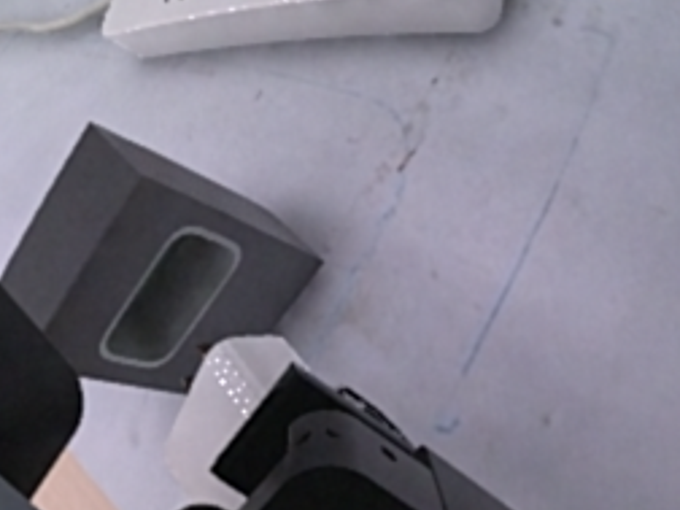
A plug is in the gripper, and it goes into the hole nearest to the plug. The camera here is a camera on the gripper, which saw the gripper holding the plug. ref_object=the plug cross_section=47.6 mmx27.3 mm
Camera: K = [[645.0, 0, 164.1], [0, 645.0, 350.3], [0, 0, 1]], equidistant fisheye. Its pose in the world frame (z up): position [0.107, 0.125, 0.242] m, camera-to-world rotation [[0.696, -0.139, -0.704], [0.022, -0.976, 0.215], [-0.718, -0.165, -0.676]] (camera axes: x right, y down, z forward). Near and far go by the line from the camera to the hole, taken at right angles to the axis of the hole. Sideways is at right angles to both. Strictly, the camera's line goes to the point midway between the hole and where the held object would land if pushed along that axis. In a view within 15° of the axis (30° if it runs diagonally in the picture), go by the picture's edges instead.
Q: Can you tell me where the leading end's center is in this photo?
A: (195, 361)
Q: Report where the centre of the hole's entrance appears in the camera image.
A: (170, 302)
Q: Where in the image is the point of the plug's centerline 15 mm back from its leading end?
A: (219, 395)
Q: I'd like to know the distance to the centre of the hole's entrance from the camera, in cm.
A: 21.0 cm
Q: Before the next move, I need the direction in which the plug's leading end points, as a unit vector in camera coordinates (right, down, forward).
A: [-0.42, -0.64, 0.64]
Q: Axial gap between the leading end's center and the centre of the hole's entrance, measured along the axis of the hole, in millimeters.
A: 25.6 mm
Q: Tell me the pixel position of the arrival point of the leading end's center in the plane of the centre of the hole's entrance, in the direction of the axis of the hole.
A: (158, 309)
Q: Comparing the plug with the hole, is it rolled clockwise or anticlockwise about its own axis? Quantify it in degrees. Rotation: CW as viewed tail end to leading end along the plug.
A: Anticlockwise, 16°
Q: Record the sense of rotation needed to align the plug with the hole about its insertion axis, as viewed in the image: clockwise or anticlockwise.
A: clockwise
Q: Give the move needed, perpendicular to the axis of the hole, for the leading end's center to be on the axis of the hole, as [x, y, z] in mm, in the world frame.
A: [3.0, 2.6, -2.7]
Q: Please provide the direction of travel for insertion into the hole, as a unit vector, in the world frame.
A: [-0.66, 0.75, 0.00]
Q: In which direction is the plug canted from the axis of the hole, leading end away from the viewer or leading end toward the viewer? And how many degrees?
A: Away, 1°
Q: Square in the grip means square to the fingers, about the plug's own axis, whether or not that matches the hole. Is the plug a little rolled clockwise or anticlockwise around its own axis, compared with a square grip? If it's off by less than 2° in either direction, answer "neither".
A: Anticlockwise
